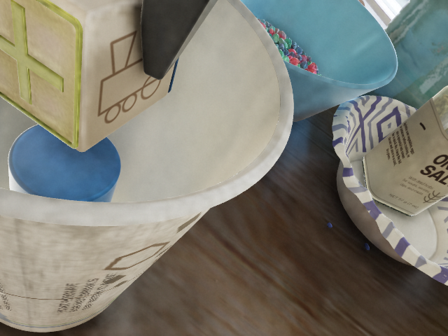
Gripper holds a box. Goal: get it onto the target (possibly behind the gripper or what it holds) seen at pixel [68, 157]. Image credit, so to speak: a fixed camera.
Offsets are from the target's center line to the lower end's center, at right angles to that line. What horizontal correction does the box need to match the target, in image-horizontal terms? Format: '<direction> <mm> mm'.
left 1 mm
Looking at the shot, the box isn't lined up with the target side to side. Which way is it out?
Right
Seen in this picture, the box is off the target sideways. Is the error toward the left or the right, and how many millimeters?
Toward the right, 1 mm
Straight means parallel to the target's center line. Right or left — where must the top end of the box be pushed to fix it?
It must be pushed to the right.
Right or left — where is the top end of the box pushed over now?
It is pushed over to the left.
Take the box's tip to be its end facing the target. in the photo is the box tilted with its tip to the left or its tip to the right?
right
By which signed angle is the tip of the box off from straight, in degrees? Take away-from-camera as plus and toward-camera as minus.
-2°
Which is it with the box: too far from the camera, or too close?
Too far from the camera, 2 mm.
